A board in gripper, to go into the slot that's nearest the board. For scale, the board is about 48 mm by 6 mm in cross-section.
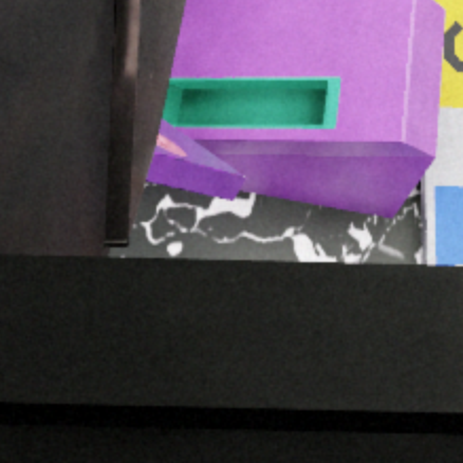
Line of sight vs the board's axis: 31 degrees
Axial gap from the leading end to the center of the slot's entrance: 35.0 mm
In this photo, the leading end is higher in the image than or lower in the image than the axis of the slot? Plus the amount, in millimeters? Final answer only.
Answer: 14.3 mm lower
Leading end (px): (171, 140)
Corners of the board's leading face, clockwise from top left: (114, 84), (247, 177), (233, 201), (101, 106)
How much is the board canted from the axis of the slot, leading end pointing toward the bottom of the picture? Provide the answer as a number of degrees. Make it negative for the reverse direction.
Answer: 0
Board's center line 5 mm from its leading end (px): (161, 137)
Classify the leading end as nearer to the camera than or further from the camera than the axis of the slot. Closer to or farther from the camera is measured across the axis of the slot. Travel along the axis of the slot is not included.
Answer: Nearer
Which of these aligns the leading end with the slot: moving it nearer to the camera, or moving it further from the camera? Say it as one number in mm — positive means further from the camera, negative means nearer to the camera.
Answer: 4.5
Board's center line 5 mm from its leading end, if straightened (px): (161, 137)
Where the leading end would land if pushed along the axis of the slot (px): (232, 159)
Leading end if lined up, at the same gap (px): (181, 78)
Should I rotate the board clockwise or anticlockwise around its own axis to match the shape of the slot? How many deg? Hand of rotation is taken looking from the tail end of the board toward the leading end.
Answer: 27 degrees anticlockwise
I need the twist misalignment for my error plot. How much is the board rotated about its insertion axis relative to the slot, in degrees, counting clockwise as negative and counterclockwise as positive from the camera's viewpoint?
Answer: -27°
